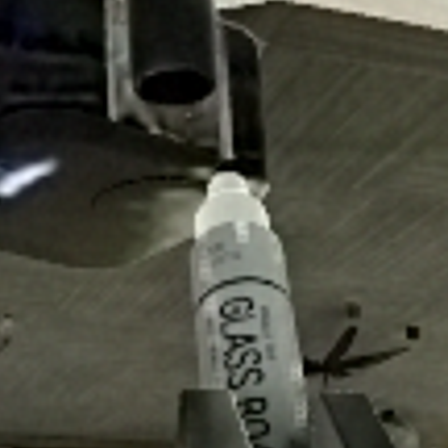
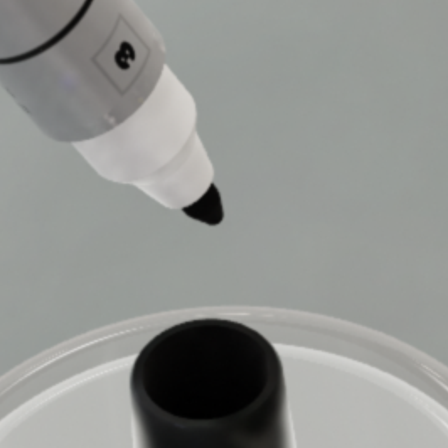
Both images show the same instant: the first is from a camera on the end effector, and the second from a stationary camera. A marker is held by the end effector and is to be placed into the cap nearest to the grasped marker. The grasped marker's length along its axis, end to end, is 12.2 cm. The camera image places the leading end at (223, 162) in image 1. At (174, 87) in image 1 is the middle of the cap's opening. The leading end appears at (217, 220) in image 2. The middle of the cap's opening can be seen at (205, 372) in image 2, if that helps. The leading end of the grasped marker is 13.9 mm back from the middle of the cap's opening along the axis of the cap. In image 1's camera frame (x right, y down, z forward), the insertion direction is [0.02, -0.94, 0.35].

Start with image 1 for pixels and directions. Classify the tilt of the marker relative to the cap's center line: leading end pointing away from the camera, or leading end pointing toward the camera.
away
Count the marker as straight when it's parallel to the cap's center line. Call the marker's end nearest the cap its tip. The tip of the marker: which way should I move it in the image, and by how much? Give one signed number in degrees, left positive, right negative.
-3°
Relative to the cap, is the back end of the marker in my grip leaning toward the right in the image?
Yes
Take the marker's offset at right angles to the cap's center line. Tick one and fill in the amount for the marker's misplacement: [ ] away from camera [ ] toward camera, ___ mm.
Away from camera, 3.6 mm
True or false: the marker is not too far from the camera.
False
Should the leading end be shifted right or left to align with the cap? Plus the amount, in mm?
left, 8.1 mm
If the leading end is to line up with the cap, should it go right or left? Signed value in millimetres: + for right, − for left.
-8.1
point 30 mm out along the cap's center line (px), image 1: (181, 240)
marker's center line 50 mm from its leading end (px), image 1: (251, 374)
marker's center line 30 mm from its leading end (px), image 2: (69, 45)
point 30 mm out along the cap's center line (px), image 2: (182, 172)
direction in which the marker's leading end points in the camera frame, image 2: [0.47, 0.57, 0.67]
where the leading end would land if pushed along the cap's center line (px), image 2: (227, 311)
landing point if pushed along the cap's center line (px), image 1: (218, 94)
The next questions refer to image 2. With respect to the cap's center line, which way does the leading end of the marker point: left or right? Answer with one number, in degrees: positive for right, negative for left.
26
